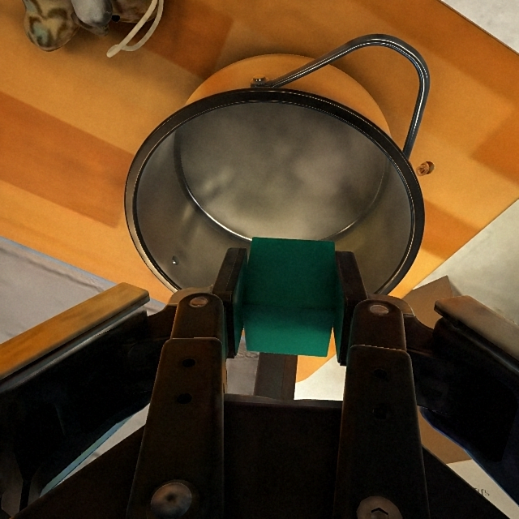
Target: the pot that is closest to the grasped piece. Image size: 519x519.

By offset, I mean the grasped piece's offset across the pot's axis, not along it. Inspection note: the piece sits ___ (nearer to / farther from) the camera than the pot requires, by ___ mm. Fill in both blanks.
Nearer to, 10 mm
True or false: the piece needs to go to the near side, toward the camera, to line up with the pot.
False
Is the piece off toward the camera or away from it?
toward
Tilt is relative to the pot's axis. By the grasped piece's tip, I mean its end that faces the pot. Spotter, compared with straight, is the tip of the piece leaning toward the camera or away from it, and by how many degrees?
Toward the camera, 6°
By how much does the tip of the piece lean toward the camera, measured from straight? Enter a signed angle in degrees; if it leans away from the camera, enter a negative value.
6°
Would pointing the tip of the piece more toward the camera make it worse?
Yes
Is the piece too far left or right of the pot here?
right
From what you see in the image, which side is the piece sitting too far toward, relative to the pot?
The right
